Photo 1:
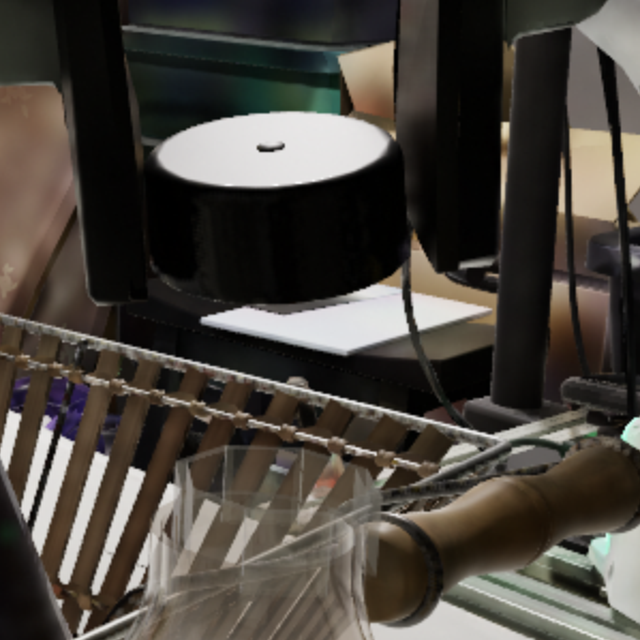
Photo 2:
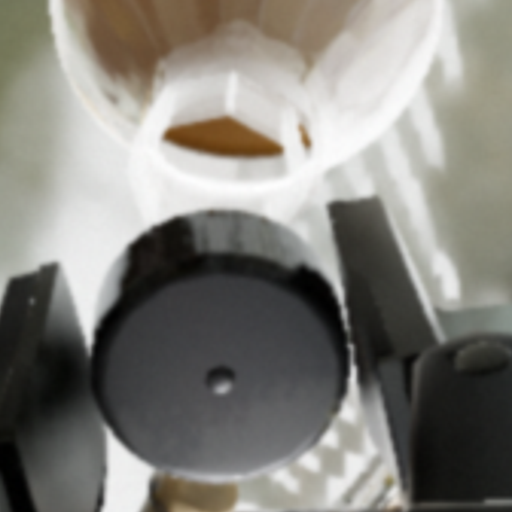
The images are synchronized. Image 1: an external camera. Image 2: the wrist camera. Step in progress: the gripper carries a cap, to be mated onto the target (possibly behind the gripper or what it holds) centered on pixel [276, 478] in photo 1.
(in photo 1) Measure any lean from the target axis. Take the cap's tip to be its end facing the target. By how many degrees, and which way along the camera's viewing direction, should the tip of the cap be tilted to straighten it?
10° toward the camera
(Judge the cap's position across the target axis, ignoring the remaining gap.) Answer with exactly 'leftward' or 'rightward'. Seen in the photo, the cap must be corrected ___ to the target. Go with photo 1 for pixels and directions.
rightward
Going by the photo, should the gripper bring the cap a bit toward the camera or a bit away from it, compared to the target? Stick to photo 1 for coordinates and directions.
A bit toward the camera, 2.7 mm.
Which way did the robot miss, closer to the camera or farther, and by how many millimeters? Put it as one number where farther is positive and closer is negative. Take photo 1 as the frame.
+2.7 mm
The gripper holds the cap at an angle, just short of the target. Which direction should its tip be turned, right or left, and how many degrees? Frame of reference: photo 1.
Left, 5 degrees
